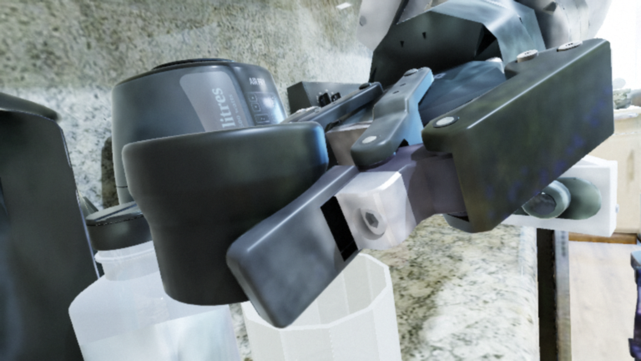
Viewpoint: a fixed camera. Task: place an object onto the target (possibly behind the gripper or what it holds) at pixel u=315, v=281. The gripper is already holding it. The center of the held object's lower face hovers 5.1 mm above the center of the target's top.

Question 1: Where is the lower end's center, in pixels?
[250, 263]
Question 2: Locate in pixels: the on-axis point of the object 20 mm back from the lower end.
[238, 197]
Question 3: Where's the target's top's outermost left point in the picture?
[239, 300]
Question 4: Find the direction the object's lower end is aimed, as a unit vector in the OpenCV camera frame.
[0.12, 0.98, 0.16]
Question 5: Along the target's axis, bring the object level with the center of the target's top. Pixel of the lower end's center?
[253, 279]
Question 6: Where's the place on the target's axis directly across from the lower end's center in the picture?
[312, 264]
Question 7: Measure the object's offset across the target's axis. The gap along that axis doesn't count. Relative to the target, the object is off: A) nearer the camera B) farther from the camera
B
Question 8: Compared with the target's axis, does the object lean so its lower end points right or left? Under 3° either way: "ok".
ok
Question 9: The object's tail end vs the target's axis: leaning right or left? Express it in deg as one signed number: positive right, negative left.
2.0
